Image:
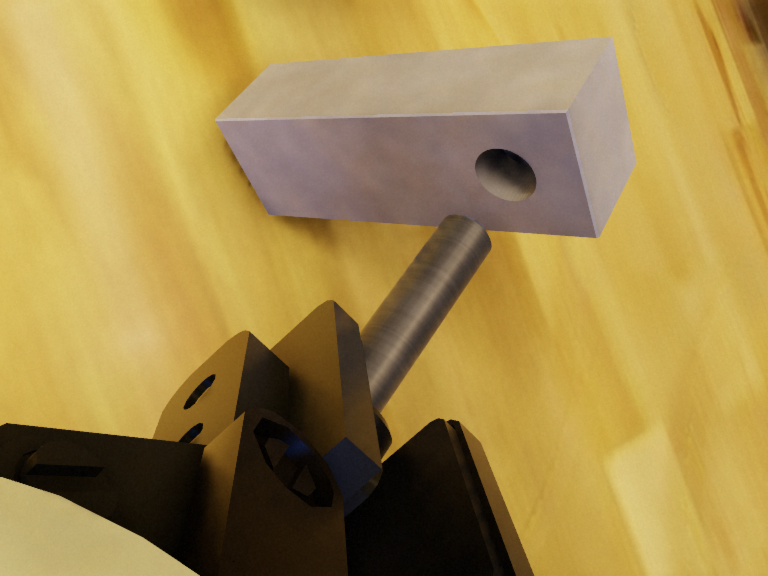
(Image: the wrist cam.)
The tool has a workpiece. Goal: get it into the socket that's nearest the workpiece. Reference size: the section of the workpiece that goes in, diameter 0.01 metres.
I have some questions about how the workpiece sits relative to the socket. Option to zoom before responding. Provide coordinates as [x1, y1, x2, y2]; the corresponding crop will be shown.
[280, 0, 690, 410]
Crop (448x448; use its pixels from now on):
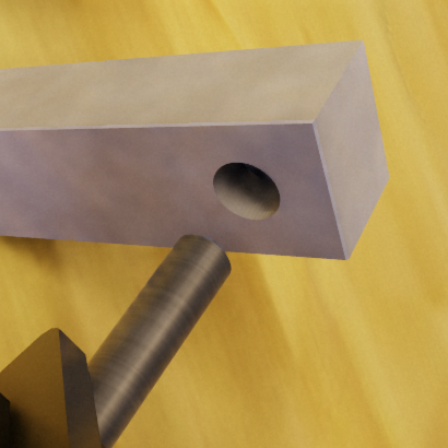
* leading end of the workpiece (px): (207, 251)
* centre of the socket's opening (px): (246, 191)
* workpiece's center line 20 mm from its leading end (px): (144, 341)
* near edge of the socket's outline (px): (260, 169)
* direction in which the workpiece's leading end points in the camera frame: [0.53, -0.71, 0.46]
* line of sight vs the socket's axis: 46°
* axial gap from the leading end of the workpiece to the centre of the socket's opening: 19.0 mm
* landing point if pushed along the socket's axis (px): (253, 179)

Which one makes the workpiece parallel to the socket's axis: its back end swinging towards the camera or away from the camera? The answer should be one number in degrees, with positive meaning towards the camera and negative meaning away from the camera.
5

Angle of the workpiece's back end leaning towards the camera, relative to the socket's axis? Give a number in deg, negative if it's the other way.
-5

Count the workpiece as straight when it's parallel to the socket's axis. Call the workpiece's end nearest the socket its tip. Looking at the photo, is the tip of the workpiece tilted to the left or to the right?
To the right.

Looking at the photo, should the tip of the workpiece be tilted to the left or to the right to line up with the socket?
To the left.

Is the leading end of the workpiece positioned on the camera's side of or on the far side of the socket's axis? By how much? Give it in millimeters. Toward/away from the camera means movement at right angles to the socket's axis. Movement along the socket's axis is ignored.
3.6 mm to the camera's side
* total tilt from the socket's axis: 5°
